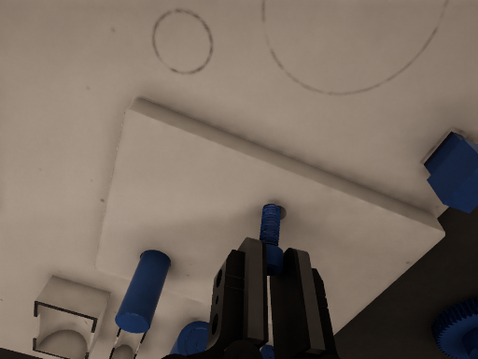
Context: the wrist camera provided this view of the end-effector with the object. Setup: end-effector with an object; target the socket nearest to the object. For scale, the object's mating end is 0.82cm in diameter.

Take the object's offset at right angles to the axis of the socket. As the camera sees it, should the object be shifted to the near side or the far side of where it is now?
the far side
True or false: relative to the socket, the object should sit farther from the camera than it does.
True
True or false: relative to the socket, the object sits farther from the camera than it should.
False
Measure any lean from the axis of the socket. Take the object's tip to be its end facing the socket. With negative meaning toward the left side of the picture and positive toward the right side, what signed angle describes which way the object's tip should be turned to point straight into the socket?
-5°
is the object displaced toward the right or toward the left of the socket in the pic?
toward the left
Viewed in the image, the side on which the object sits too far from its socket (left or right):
Left
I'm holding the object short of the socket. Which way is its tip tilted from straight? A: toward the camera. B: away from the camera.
A
